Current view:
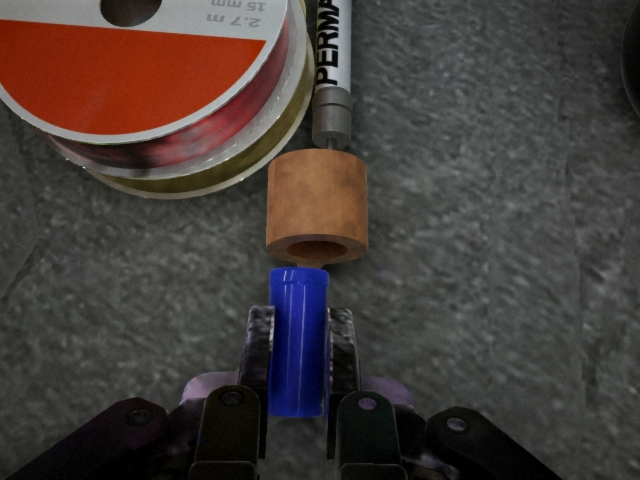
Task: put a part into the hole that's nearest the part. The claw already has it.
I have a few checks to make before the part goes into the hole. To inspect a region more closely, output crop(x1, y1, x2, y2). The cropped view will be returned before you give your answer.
crop(130, 150, 430, 450)
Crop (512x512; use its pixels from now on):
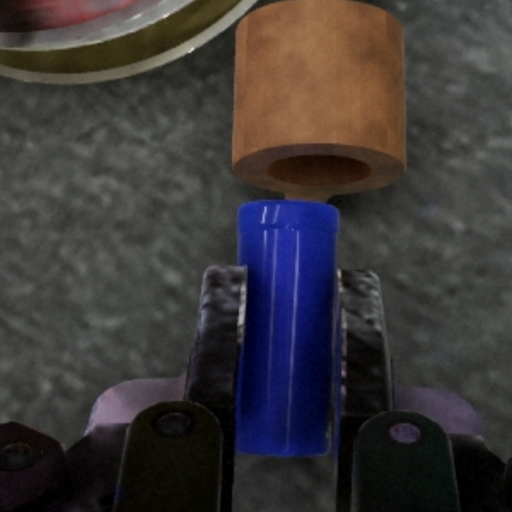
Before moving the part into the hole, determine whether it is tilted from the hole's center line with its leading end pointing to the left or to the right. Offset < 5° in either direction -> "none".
none
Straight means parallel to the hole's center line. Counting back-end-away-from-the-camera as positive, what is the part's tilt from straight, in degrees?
7 degrees
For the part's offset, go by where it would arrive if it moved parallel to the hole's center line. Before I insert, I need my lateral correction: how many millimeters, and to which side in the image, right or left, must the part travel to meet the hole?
5.2 mm, right
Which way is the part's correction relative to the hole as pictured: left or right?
Right
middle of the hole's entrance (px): [319, 171]
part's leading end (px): [288, 206]
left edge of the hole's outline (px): [266, 170]
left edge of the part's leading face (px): [237, 205]
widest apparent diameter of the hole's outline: 104 px
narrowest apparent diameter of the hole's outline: 32 px
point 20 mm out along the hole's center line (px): [318, 284]
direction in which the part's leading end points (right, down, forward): [0.02, -0.98, 0.20]
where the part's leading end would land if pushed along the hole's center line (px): [289, 166]
